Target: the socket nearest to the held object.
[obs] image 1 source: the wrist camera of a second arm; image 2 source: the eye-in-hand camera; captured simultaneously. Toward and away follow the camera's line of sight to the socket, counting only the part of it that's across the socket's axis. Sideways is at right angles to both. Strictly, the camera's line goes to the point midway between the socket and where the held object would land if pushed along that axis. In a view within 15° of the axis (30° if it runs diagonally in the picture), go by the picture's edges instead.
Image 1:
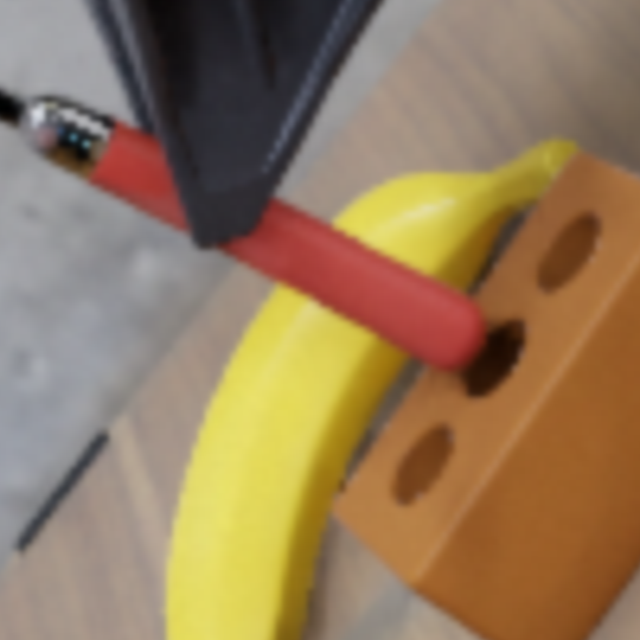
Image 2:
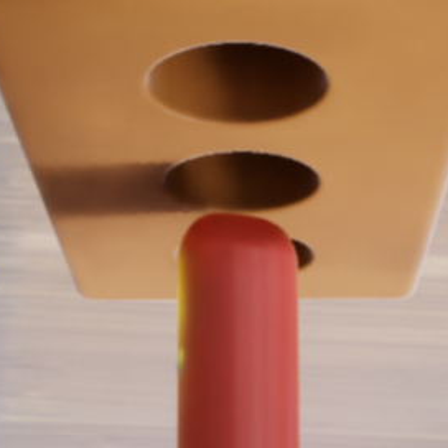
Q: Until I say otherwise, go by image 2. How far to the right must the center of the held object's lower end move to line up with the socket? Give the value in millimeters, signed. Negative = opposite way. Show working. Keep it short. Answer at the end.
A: Leading end at [237, 217], socket at [241, 183]
Gap along the axis ≈ 4.5 mm
Pushed straight in, it lands at [237, 184]
Its miss has a component of 3.8 px to the left
Scale that way ≈ 7.74 px/mm
Offset = 3.8 / 7.74 = 0.5 mm
Answer: 0.5

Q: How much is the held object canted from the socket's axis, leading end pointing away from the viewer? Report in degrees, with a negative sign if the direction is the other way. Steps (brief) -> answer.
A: If it were straight, the held object would be seen about 69° from end-on
It's seen about 74° from end-on
Its back end leans 74 - 69 = 5° away from the viewer, so its leading end points toward the viewer
Answer: -5

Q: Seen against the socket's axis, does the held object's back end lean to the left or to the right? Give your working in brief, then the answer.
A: Leading end at [237, 217]
20 mm back along its center line: [224, 379]
If it were straight, that would be at [238, 376]
The difference has a component of 13.3 px to the left
At about 8.34 px/mm, that's 13.3 / 8.34 = 1.6 mm
Its back end leans asin(1.6 / 20) = 5° that way, so its leading end points to the right
Answer: left

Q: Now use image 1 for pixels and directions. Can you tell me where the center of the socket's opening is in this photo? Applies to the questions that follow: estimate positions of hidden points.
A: [495, 358]

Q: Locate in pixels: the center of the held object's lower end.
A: [476, 346]

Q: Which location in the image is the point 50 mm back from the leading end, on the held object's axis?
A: [264, 226]

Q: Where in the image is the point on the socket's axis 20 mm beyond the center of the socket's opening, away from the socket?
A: [419, 303]

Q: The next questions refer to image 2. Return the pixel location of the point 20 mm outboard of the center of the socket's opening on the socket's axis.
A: [242, 337]

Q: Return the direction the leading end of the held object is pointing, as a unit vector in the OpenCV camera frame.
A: [0.08, -0.89, 0.44]

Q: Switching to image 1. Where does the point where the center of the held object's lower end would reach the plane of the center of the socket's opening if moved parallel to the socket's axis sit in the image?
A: [493, 359]

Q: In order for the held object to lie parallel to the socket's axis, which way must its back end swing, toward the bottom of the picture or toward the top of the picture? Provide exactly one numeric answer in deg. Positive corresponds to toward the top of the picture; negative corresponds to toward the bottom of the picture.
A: 6

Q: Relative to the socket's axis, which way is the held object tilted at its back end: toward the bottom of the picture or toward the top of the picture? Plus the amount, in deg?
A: down, 6°

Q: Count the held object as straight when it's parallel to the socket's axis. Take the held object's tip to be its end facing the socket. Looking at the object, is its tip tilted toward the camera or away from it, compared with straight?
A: toward

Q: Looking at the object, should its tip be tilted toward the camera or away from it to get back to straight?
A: away
